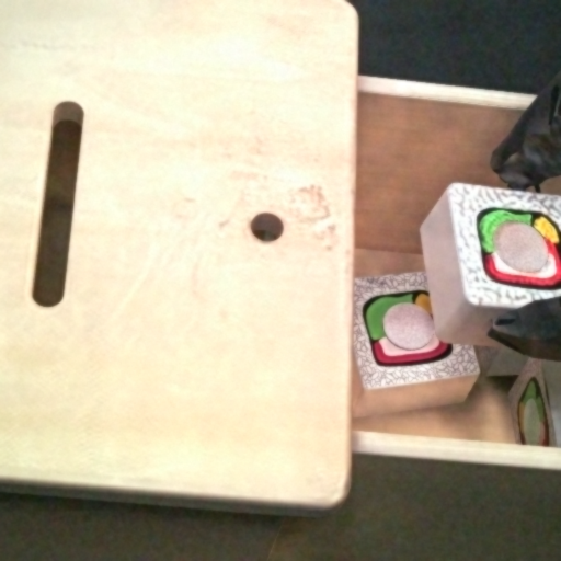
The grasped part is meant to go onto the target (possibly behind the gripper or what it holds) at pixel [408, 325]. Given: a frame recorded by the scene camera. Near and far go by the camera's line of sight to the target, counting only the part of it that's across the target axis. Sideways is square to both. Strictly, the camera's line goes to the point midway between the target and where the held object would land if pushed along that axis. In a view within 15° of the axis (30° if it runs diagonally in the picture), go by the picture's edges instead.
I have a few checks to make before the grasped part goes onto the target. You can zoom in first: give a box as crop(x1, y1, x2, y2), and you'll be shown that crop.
crop(211, 190, 561, 540)
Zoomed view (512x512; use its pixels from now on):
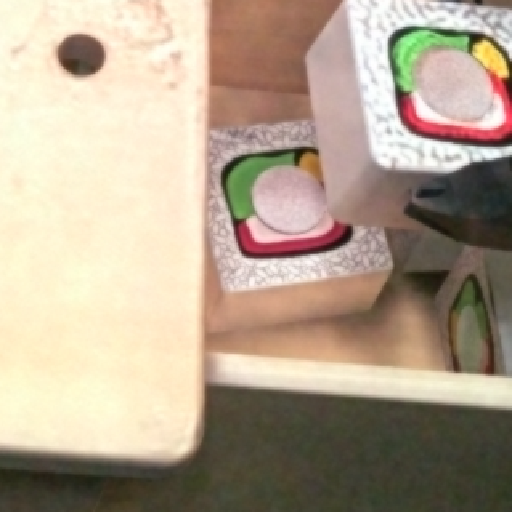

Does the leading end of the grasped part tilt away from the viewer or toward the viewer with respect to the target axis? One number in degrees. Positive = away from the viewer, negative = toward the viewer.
-7

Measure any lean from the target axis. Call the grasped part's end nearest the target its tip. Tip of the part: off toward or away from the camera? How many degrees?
Toward, 7°

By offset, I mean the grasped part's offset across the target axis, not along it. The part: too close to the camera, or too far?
Too close

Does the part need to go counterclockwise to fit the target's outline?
Yes

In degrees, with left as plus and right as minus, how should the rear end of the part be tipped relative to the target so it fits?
+7°

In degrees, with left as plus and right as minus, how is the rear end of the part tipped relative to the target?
-7°

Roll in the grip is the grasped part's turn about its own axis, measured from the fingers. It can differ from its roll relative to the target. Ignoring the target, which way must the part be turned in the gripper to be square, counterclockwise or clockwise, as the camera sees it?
It must be turned clockwise in the gripper.

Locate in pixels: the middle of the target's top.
(288, 198)

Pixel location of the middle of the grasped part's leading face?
(406, 145)

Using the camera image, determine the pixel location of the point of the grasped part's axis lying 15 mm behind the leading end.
(439, 103)

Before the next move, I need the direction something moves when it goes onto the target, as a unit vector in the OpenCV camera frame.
[-0.14, 0.47, 0.87]

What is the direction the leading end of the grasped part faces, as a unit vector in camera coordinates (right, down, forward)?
[-0.29, 0.50, 0.81]

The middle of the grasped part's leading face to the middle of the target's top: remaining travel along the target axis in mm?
48 mm

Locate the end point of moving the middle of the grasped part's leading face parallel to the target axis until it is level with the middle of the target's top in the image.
(346, 257)

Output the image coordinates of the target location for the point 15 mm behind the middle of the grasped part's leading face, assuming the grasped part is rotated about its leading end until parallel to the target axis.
(427, 106)

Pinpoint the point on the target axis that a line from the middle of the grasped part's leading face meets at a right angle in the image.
(341, 82)

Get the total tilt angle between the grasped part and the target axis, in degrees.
9°
